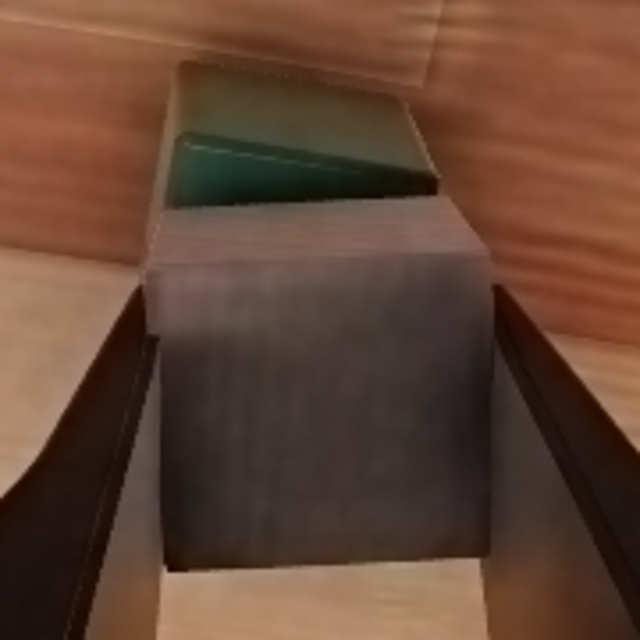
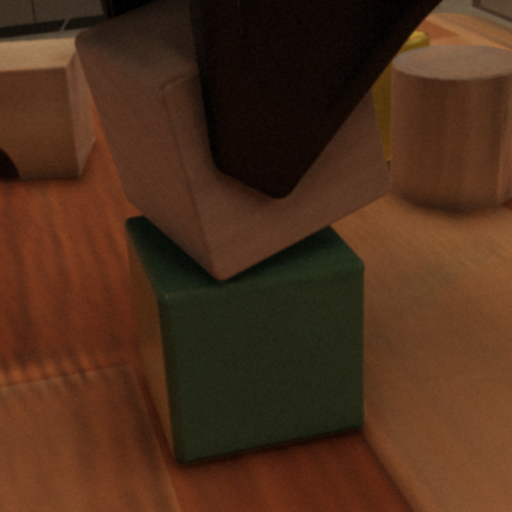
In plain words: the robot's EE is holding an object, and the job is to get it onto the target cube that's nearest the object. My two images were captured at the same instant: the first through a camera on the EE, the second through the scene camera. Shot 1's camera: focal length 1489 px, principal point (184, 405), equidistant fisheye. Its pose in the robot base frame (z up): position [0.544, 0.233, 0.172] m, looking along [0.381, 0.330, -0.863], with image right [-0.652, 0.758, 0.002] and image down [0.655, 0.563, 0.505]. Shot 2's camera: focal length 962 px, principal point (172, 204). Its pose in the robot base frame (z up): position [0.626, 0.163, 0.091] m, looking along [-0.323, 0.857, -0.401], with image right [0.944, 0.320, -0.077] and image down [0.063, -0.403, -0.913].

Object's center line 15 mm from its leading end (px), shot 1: (317, 377)

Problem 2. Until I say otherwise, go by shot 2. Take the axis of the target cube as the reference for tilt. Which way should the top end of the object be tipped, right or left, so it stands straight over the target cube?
It should be tipped right.

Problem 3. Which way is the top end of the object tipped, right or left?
It's tipped left.
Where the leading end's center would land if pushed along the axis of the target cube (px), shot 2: (254, 223)
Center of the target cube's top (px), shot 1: (284, 283)

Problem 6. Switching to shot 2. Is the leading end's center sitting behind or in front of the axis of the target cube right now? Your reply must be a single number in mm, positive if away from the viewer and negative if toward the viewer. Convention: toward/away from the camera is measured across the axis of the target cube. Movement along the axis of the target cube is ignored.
4.3

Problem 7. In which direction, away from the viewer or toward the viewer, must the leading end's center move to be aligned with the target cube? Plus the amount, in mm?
4.3 mm toward
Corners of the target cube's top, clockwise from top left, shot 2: (121, 215), (300, 186), (369, 261), (157, 298)
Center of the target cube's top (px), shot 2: (236, 236)
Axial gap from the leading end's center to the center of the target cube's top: 3.9 mm
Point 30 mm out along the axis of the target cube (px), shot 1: (305, 429)
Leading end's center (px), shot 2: (253, 199)
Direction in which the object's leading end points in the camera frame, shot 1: [0.04, -0.31, 0.95]
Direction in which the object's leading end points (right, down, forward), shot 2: [0.25, 0.83, 0.50]
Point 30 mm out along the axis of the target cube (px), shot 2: (225, 37)
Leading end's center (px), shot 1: (311, 336)

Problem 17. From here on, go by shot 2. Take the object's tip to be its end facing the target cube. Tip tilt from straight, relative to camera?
7° away from the camera.

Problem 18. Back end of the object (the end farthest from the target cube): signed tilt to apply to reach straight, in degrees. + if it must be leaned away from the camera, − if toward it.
7°
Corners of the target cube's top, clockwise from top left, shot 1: (175, 132), (446, 177), (382, 420), (131, 383)
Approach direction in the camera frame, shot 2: [0.08, 0.91, 0.40]
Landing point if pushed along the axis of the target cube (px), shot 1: (308, 319)

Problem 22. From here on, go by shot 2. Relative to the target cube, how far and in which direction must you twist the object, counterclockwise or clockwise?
Twist it 13° clockwise.

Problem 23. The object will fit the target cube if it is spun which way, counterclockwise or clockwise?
clockwise
